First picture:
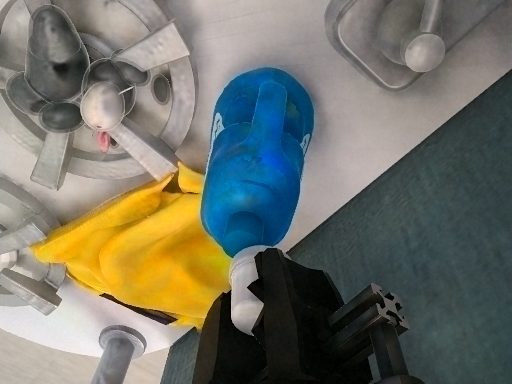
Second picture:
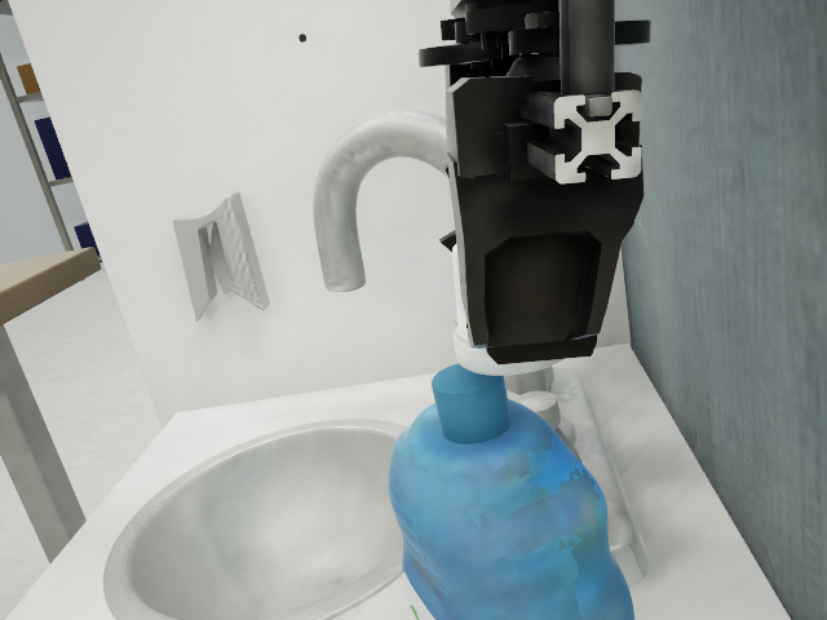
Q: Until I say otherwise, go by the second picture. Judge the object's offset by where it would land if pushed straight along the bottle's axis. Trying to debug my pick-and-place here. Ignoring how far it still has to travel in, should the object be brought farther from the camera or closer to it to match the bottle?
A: Farther

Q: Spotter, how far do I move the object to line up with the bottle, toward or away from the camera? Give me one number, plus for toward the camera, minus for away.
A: -1 mm

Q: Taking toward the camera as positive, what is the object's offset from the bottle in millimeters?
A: 1 mm

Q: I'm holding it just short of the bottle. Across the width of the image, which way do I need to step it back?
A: To the left.
